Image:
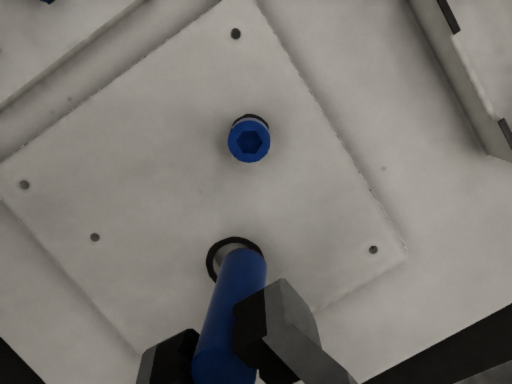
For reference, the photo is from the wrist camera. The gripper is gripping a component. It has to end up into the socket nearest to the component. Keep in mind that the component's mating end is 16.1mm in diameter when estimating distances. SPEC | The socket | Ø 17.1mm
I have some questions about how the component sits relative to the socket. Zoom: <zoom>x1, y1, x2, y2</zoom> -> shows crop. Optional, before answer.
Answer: <zoom>130, 154, 360, 384</zoom>
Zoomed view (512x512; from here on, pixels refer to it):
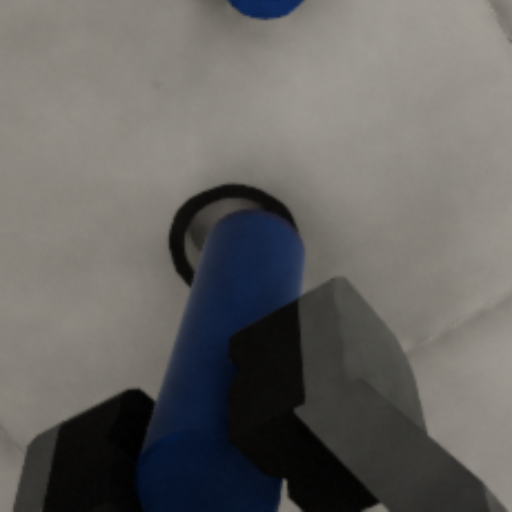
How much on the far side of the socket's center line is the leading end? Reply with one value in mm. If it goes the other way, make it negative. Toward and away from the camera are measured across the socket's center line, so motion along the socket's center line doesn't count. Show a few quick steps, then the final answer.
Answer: Leading end at [254, 252], socket at [235, 245]
Gap along the axis ≈ 9.1 mm
Pushed straight in, it lands at [256, 228]
Its miss has a component of 18.6 px nearer to the camera
Scale that way ≈ 5.47 px/mm
Offset = 18.6 / 5.47 = 3.4 mm
Answer: -3.4
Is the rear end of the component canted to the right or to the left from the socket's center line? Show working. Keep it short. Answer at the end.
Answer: Leading end at [254, 252]
30 mm back along its center line: [228, 372]
If it were straight, that would be at [248, 359]
The difference has a component of 19.2 px to the left
At about 7.88 px/mm, that's 19.2 / 7.88 = 2.4 mm
Its rear end leans asin(2.4 / 30) = 5° that way, so its leading end points to the right
Answer: left
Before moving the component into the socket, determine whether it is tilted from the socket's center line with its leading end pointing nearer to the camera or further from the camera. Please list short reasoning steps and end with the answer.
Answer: If it were straight, the component would be seen about 26° from end-on
It's seen about 31° from end-on
Its rear end leans 31 - 26 = 5° further from the camera, so its leading end points nearer to the camera
Answer: nearer
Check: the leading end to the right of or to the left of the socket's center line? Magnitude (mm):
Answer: 3.2 mm right
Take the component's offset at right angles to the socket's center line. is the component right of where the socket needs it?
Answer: yes
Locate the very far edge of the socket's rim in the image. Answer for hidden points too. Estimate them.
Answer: [231, 291]
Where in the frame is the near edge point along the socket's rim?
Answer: [238, 197]
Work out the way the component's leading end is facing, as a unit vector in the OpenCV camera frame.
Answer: [0.08, -0.34, 0.94]
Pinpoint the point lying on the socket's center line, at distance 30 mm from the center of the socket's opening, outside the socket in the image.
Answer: [225, 342]
